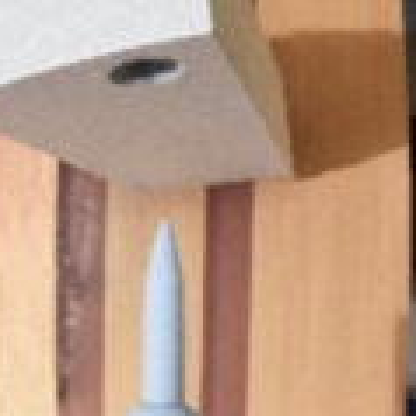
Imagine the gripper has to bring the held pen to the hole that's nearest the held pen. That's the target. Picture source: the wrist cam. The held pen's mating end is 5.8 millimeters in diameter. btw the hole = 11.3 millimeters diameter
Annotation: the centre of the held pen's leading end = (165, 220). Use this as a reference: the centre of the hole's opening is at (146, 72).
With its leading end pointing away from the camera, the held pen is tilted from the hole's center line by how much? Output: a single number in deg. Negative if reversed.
4.4
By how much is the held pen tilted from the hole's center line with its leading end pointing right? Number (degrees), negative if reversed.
6.9
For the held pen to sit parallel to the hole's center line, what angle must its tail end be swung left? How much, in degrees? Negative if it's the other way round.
-6.9
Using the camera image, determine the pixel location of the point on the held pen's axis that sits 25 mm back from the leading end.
(163, 389)
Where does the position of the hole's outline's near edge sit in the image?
(144, 58)
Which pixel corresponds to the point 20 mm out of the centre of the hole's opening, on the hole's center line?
(161, 194)
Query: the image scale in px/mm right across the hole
7.0
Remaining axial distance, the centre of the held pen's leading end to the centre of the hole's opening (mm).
24.0 mm
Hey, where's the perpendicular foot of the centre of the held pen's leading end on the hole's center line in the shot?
(164, 220)
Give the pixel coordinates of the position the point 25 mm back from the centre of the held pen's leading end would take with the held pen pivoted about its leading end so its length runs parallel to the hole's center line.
(184, 387)
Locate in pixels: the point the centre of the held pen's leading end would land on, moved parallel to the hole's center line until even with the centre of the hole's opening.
(147, 72)
